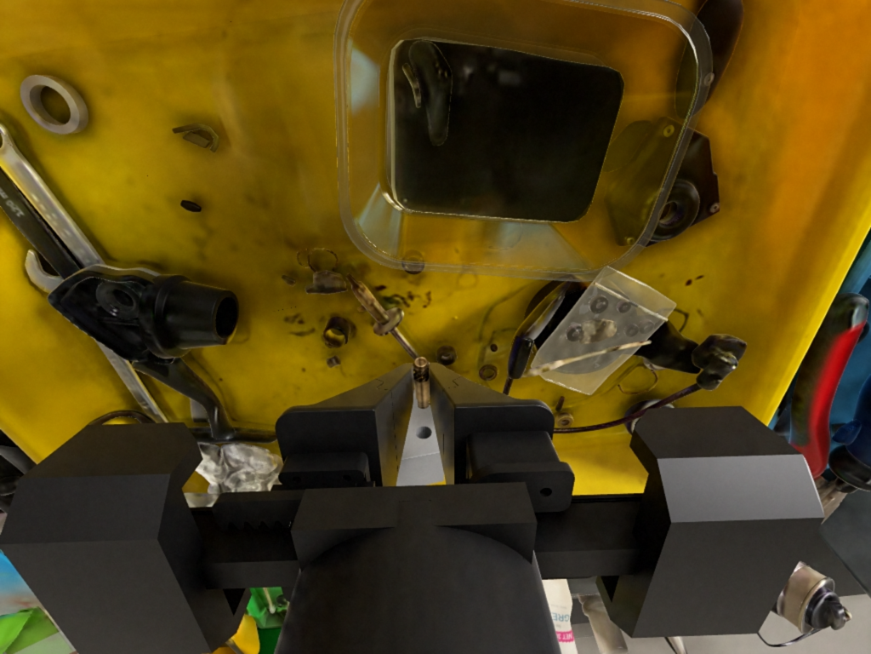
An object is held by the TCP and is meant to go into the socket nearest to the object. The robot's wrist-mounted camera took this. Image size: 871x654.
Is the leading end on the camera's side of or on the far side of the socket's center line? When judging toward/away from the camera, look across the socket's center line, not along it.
far side

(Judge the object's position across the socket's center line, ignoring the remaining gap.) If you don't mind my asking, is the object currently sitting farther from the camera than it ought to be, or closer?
farther

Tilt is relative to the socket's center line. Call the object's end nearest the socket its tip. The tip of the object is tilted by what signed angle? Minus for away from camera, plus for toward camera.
-12°

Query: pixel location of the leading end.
(423, 403)

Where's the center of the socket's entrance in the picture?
(423, 432)

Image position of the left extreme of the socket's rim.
(415, 432)

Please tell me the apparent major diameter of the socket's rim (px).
17 px

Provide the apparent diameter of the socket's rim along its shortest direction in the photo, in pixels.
13 px

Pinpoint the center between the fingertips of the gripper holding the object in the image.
(423, 369)

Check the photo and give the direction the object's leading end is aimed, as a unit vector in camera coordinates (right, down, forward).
[0.01, 0.72, 0.69]

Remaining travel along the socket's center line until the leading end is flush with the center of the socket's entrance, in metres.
0.013 m

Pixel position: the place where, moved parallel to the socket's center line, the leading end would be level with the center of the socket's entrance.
(423, 421)

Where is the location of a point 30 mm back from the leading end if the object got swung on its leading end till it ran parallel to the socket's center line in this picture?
(422, 357)
